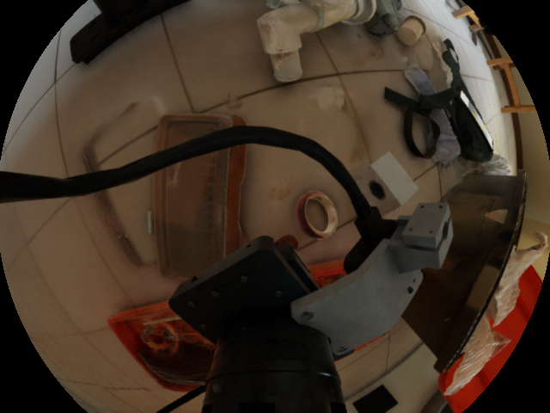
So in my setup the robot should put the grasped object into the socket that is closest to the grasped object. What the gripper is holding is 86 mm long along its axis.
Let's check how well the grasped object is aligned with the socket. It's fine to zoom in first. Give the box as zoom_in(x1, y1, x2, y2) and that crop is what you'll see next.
zoom_in(280, 130, 440, 290)
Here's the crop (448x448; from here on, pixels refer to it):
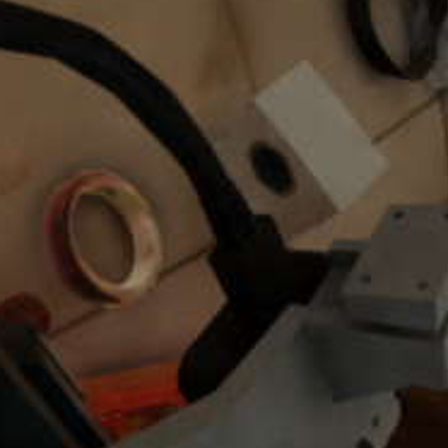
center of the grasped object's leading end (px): (45, 304)
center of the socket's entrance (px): (271, 169)
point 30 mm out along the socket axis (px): (218, 211)
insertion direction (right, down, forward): [0.83, -0.55, 0.11]
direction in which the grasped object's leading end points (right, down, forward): [0.81, -0.59, -0.04]
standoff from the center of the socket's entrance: 100.9 mm
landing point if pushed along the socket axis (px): (255, 148)
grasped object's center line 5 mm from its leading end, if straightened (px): (33, 312)
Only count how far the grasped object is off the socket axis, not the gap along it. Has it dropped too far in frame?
No
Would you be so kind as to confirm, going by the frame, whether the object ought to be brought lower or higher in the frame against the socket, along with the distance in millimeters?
Lower, 9.9 mm
